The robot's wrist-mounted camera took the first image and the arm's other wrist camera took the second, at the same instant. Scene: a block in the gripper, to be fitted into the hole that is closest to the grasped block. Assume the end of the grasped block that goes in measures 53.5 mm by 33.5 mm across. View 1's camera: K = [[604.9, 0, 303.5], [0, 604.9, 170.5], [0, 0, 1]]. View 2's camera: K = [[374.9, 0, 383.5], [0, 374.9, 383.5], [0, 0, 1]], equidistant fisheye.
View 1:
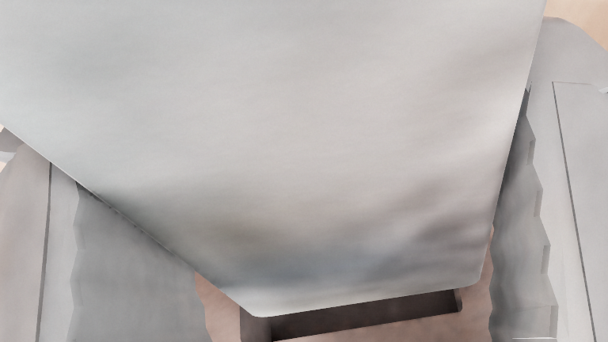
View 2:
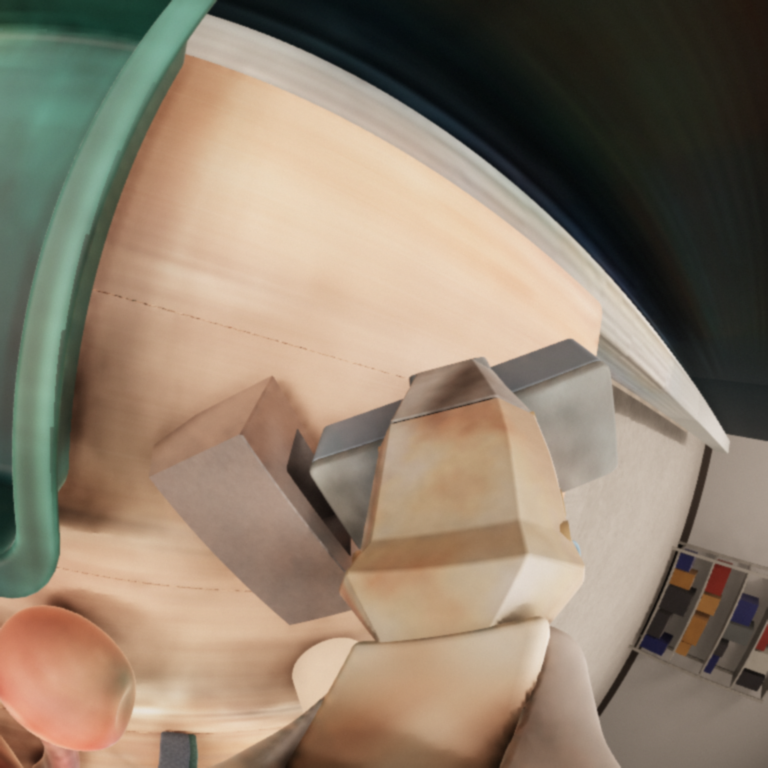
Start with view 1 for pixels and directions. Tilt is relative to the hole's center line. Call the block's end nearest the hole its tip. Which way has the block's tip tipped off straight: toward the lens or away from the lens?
Away from the lens, by 7.3°.
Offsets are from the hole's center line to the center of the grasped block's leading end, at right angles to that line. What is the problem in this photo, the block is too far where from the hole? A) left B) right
B
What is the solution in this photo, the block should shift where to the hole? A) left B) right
A
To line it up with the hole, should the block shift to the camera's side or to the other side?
the camera's side
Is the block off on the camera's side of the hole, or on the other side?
the other side
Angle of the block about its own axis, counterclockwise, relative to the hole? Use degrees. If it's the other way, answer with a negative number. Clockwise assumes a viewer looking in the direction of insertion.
-0.3
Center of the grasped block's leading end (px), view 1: (355, 236)
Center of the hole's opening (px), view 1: (340, 263)
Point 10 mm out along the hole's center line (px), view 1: (333, 247)
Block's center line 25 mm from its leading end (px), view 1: (341, 198)
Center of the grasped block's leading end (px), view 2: (340, 491)
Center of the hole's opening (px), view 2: (323, 493)
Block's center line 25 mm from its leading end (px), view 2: (390, 477)
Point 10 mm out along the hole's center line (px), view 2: (342, 485)
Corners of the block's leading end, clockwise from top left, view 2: (321, 428), (365, 506), (359, 553), (306, 471)
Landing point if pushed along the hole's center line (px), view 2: (328, 496)
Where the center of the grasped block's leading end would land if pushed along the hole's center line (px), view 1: (358, 246)
